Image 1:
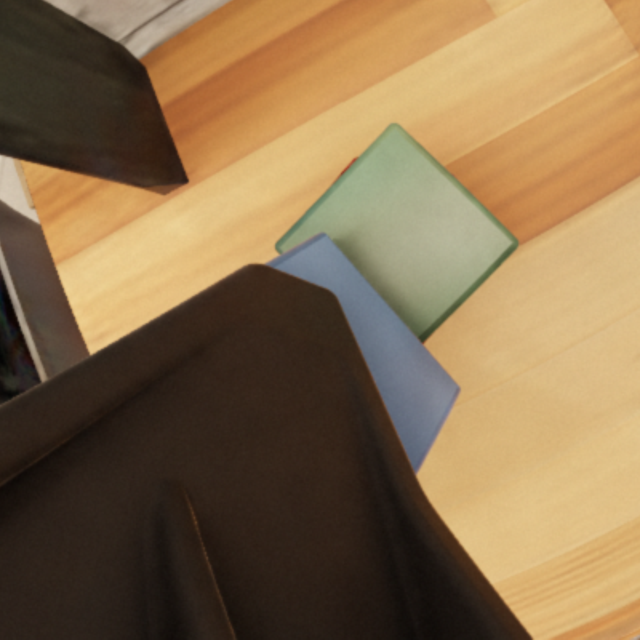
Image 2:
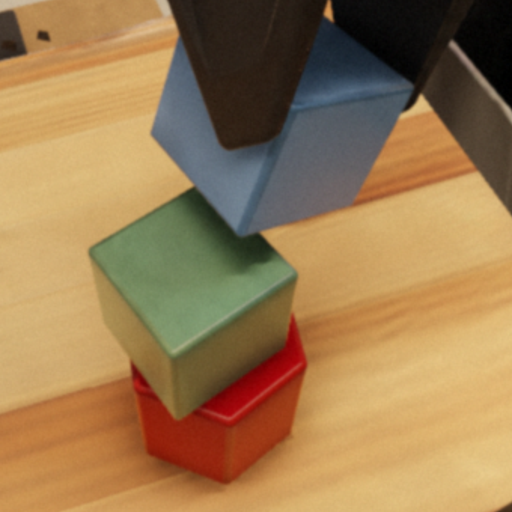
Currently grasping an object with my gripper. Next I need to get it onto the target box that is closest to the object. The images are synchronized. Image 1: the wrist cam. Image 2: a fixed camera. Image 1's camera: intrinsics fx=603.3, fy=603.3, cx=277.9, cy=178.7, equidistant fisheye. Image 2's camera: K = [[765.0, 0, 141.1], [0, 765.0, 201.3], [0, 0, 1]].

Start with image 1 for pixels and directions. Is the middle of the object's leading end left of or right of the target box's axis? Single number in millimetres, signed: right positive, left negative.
-9
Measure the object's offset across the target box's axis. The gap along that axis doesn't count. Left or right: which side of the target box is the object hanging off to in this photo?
left
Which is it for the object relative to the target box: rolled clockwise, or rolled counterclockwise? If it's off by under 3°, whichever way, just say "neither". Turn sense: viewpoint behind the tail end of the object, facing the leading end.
clockwise
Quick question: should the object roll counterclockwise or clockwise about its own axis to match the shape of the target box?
counterclockwise
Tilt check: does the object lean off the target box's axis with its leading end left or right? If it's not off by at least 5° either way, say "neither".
right
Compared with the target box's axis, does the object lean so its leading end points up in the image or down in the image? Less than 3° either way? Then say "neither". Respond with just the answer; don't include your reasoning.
up
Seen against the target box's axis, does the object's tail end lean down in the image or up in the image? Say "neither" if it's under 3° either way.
down
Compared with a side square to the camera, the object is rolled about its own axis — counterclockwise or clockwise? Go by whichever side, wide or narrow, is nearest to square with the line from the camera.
clockwise
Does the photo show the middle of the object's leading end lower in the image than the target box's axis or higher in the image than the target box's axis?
lower
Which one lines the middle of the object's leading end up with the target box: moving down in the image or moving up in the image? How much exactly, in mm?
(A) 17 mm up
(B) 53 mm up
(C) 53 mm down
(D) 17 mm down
A
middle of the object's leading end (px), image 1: [330, 360]
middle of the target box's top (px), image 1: [394, 246]
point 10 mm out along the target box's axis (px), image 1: [388, 246]
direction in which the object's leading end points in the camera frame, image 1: [0.49, -0.17, 0.86]
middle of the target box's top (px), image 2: [190, 259]
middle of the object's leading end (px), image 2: [249, 171]
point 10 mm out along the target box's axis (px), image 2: [189, 229]
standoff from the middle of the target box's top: 7 mm
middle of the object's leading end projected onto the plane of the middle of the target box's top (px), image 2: [247, 192]
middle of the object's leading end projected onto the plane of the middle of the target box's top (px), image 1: [338, 352]
